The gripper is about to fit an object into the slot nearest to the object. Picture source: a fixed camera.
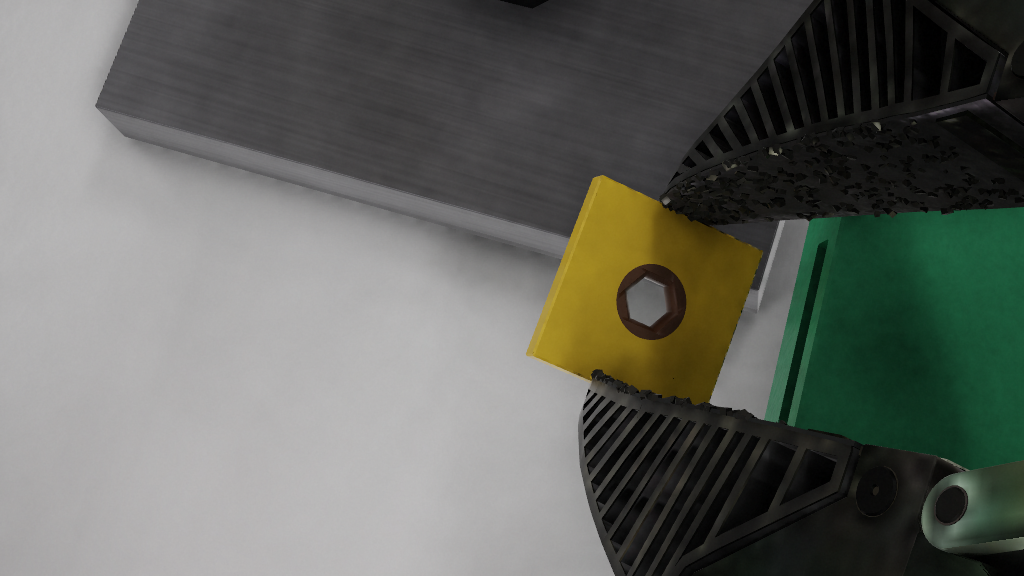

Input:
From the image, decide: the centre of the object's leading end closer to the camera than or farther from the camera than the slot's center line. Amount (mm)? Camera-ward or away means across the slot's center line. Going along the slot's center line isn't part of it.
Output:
Farther, 5.5 mm

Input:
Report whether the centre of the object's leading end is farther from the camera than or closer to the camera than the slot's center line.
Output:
Farther

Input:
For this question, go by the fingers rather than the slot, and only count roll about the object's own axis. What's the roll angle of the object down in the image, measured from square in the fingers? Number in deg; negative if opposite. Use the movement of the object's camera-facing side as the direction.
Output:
1

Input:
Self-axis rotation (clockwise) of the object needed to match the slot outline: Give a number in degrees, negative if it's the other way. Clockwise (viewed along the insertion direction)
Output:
-6

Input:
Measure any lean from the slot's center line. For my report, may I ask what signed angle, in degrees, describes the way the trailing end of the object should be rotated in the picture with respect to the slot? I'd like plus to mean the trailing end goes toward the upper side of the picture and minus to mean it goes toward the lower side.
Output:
-6°

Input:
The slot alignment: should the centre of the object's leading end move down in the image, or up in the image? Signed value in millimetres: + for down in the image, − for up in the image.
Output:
-4.0

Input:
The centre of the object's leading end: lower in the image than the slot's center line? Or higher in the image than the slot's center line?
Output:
Lower

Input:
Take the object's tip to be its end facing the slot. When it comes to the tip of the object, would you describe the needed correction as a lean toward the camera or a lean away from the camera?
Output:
Toward

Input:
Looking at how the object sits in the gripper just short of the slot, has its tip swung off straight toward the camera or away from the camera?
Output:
Its tip has swung 8° away from the camera.

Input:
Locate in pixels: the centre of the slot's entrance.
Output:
(802, 333)

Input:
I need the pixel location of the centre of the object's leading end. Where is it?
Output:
(728, 338)

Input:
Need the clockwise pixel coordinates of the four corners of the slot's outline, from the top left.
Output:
(818, 244), (829, 238), (786, 426), (776, 429)

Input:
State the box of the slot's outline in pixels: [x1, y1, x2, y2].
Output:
[776, 238, 829, 429]

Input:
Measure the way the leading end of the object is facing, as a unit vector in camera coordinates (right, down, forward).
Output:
[0.88, 0.39, 0.28]

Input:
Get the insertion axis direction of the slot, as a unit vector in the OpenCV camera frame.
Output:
[0.95, 0.29, 0.14]

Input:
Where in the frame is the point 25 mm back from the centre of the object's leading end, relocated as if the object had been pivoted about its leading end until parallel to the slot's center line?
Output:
(568, 288)

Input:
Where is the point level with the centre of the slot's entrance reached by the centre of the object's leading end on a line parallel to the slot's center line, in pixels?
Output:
(783, 355)
